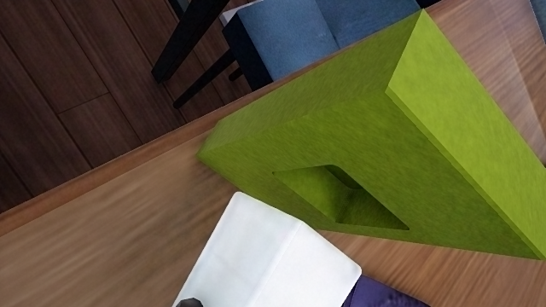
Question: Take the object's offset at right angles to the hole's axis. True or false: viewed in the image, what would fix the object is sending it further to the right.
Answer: True
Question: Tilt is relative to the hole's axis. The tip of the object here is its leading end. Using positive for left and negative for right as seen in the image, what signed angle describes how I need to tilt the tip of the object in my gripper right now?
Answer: 4°
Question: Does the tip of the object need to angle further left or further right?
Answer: Further left
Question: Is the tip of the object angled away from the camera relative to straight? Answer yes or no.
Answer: no
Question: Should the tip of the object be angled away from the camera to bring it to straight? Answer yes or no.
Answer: yes
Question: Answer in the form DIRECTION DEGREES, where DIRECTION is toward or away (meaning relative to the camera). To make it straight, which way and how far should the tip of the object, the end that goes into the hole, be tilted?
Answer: away 8
